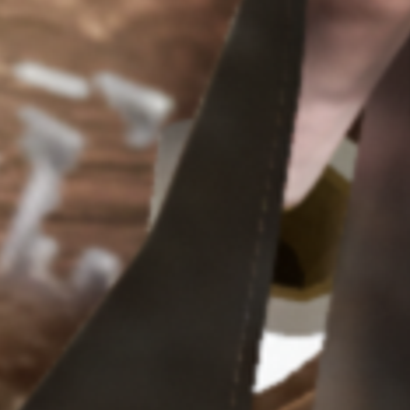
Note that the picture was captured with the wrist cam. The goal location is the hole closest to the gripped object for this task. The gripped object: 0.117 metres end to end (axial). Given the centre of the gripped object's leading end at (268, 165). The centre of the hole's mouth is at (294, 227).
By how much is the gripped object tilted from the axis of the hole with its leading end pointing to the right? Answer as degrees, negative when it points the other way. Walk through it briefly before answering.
Leading end at (268, 165)
30 mm back along its center line: (347, 24)
If it were straight, that would be at (341, 54)
The difference has a component of 6.1 px to the right
At about 14.83 px/mm, that's 6.1 / 14.83 = 0.4 mm
Its rear end leans asin(0.4 / 30) = 1° that way, so its leading end points to the left
So: -1

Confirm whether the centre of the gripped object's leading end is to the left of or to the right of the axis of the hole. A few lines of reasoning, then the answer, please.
Leading end at (268, 165), hole at (294, 227)
Gap along the axis ≈ 37.4 mm
Pushed straight in, it lands at (209, 255)
Its miss has a component of 84.5 px to the left
Scale that way ≈ 9.69 px/mm
Offset = 84.5 / 9.69 = 8.7 mm
So: Left

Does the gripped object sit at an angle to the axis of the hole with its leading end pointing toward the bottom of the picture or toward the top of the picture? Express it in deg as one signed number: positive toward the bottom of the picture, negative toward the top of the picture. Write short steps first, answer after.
Leading end at (268, 165)
30 mm back along its center line: (347, 24)
If it were straight, that would be at (341, 54)
The difference has a component of 30.5 px toward the top of the picture
At about 14.35 px/mm, that's 30.5 / 14.35 = 2.1 mm
Its rear end leans asin(2.1 / 30) = 4° that way, so its leading end points toward the bottom of the picture
So: 4

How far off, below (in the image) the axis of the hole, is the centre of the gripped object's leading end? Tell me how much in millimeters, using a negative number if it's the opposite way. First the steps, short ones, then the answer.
Leading end at (268, 165), hole at (294, 227)
Gap along the axis ≈ 37.4 mm
Pushed straight in, it lands at (209, 255)
Its miss has a component of 29.9 px toward the bottom of the picture
Scale that way ≈ 9.62 px/mm
Offset = 29.9 / 9.62 = 3.1 mm
So: 3.1

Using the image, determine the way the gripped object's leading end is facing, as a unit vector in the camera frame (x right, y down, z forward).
[-0.16, 0.35, 0.92]

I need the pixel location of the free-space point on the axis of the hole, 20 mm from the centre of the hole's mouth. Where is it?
(331, 182)
